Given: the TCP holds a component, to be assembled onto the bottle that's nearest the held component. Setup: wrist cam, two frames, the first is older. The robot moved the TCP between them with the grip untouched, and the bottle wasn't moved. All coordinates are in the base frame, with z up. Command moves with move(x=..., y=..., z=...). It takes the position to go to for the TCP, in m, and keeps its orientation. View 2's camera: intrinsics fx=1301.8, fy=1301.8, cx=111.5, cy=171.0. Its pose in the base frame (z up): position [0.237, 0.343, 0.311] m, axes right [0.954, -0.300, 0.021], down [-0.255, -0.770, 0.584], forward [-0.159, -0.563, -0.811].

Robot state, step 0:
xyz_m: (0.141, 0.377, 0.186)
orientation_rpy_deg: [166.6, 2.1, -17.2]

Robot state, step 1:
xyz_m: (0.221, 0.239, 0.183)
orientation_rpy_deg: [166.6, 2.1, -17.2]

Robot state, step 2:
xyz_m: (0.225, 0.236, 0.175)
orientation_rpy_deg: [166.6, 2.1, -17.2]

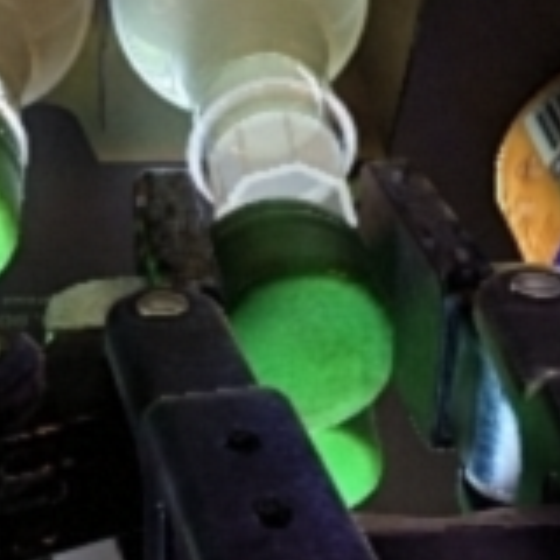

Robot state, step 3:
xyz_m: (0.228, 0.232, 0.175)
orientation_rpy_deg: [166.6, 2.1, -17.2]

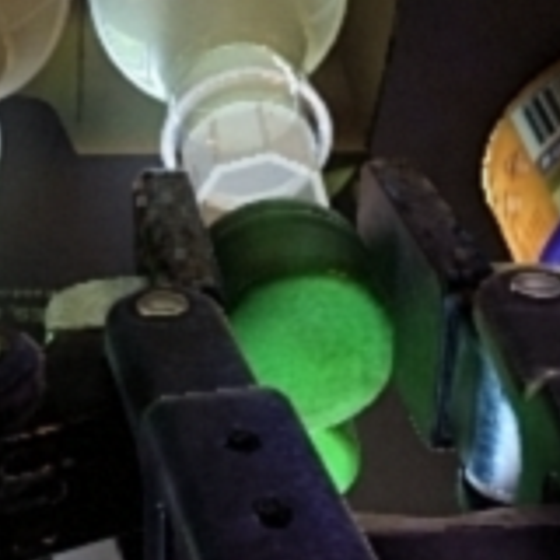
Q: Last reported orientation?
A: [166.6, 2.1, -17.2]

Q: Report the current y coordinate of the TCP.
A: 0.232

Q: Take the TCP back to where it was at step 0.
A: move(x=0.141, y=0.377, z=0.186)

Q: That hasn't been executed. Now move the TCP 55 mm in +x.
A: move(x=0.283, y=0.232, z=0.175)

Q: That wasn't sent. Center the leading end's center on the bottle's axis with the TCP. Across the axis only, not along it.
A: move(x=0.228, y=0.232, z=0.175)
